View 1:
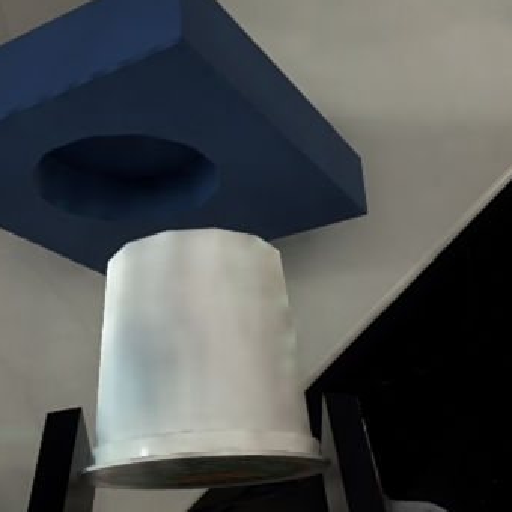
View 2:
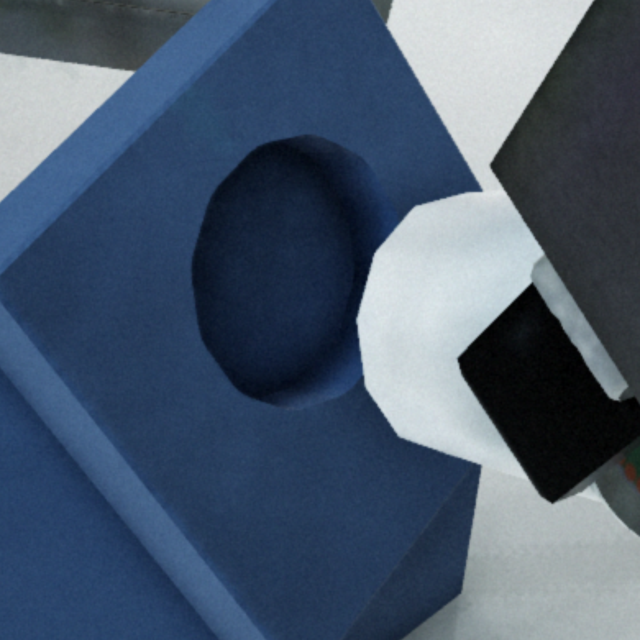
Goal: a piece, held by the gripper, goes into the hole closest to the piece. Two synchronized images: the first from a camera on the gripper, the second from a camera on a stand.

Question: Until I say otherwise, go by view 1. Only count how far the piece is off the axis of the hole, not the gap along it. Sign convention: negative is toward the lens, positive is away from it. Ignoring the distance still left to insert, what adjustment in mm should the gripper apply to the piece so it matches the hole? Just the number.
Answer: -8.6
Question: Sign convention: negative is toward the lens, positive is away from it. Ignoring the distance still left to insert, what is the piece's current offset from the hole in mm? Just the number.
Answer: 8.6
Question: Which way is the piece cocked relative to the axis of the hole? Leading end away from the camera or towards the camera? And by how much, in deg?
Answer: 0 degrees
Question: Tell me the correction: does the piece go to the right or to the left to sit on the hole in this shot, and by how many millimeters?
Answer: To the left, 14.1 millimeters
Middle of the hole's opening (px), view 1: (126, 182)
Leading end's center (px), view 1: (194, 261)
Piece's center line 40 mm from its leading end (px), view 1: (203, 447)
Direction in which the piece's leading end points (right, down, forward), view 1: [-0.05, -0.94, 0.35]
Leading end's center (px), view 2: (449, 322)
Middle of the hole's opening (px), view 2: (303, 272)
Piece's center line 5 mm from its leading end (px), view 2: (474, 325)
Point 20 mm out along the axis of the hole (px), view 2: (397, 280)
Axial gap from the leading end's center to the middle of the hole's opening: 0.0150 m
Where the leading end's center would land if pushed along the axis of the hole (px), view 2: (379, 315)
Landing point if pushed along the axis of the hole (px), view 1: (192, 199)
